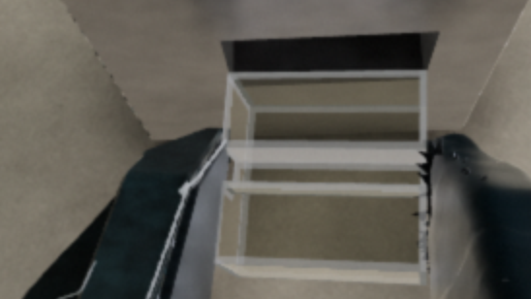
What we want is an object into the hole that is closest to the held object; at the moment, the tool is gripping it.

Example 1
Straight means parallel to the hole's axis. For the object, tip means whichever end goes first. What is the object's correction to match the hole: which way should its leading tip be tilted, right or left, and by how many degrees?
Left, 5 degrees
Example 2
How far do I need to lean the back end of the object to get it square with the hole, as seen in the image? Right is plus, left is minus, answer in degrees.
5°
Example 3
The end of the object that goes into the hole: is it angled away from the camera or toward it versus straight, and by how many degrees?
Toward the camera, 2°
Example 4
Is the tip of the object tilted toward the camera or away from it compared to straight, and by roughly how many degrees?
Toward the camera, 2°
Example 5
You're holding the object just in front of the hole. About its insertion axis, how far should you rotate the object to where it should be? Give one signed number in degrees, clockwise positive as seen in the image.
+7°
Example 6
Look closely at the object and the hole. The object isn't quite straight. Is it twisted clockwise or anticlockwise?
anticlockwise
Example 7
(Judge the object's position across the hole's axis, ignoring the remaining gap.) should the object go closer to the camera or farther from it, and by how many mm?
closer to the camera, 4.5 mm
